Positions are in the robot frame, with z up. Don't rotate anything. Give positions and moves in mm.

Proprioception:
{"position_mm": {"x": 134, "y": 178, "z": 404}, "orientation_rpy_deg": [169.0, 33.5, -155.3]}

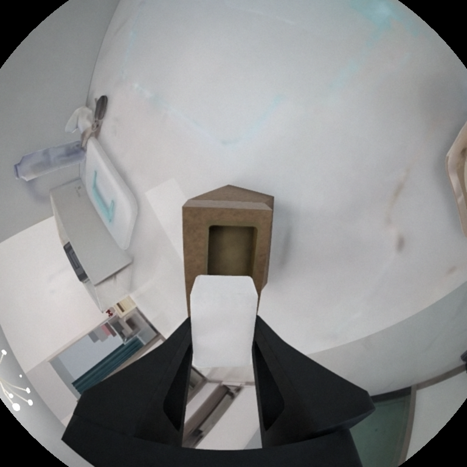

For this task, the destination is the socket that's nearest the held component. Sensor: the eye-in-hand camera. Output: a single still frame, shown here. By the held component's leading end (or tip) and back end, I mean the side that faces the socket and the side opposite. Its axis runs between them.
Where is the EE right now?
{"x": 134, "y": 178, "z": 404}
